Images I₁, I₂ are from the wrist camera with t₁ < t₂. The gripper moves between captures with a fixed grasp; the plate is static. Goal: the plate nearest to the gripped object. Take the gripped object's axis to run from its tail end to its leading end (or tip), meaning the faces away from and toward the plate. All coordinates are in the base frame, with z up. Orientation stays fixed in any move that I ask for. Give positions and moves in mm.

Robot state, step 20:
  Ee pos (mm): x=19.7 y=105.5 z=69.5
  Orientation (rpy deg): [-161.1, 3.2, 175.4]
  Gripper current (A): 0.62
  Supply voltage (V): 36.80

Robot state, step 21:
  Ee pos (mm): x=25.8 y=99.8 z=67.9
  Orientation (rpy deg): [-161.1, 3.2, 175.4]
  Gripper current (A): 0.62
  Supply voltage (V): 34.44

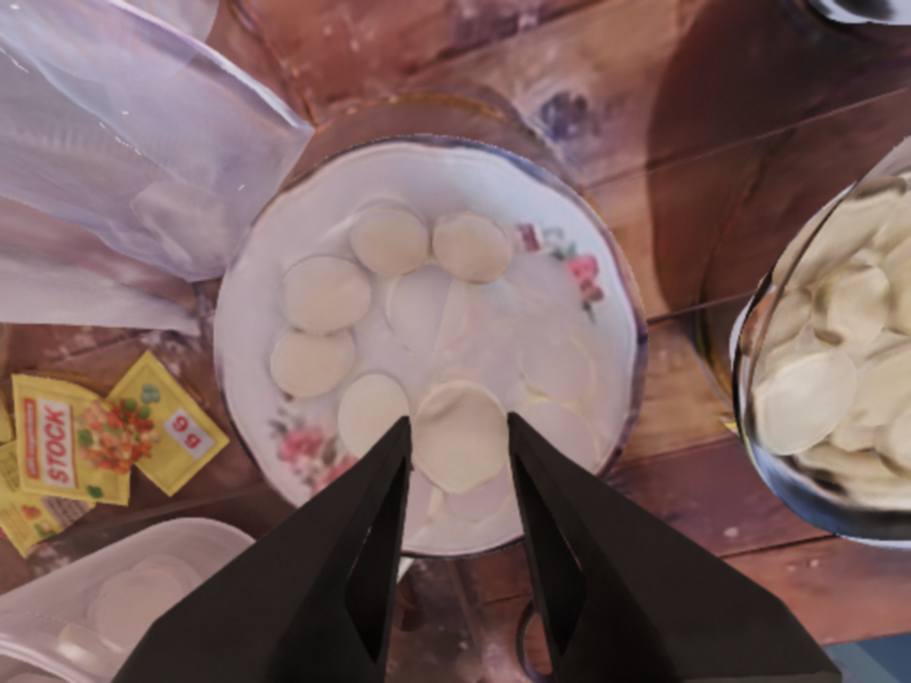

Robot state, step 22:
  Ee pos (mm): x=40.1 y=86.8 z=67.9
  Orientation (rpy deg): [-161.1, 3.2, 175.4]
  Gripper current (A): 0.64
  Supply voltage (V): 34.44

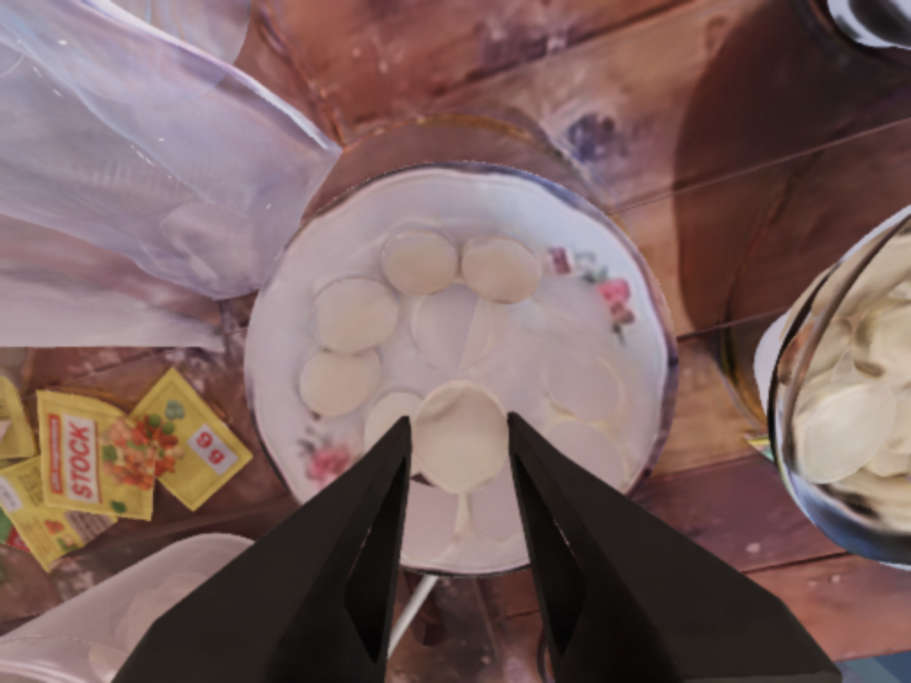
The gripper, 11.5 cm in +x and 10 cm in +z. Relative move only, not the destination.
x=115.0 y=0.0 z=100.0
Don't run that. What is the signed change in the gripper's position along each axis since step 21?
x=14.3 y=-13.0 z=0.0
